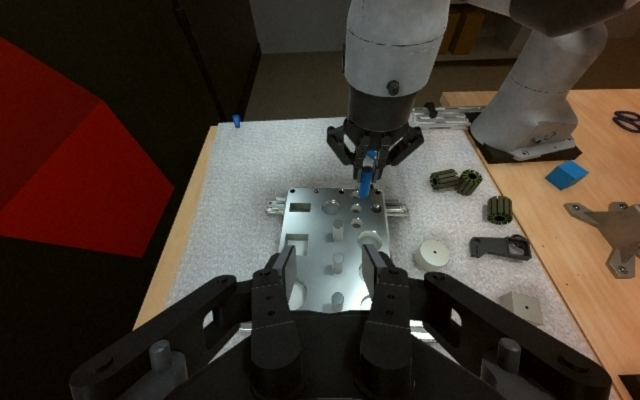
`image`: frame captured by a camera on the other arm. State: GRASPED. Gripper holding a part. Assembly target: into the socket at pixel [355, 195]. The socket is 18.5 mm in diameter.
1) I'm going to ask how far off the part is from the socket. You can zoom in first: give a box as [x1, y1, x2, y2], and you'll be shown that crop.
[300, 150, 400, 250]
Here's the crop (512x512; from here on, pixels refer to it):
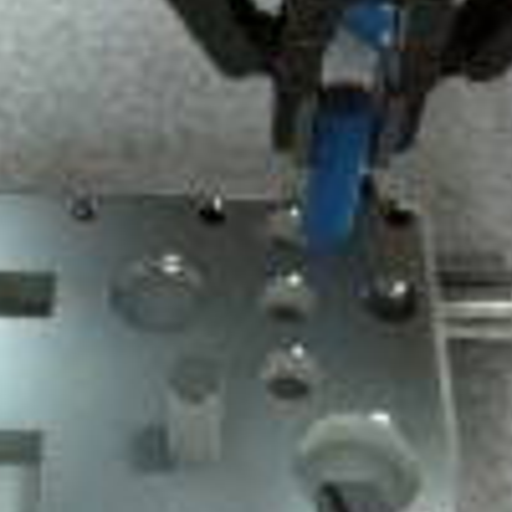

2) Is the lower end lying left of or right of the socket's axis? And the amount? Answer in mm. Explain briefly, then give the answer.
Lower end at x=323, y=225, socket at x=285, y=231
Gap along the axis ≈ 7.9 mm
Pushed straight in, it lands at x=321, y=238
Its miss has a component of 37.1 px right
Scale that way ≈ 2.82 px/mm
Offset = 37.1 / 2.82 = 13.2 mm
Answer: Right, 13.2 mm

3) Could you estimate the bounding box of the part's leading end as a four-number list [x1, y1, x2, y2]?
[297, 205, 349, 245]

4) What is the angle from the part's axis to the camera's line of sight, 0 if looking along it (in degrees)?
39°

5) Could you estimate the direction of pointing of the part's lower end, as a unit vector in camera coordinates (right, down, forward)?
[0.04, 0.60, 0.80]

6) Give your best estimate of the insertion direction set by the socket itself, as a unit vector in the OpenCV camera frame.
[0.04, 0.58, 0.81]

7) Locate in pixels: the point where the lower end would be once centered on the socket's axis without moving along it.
x=286, y=218
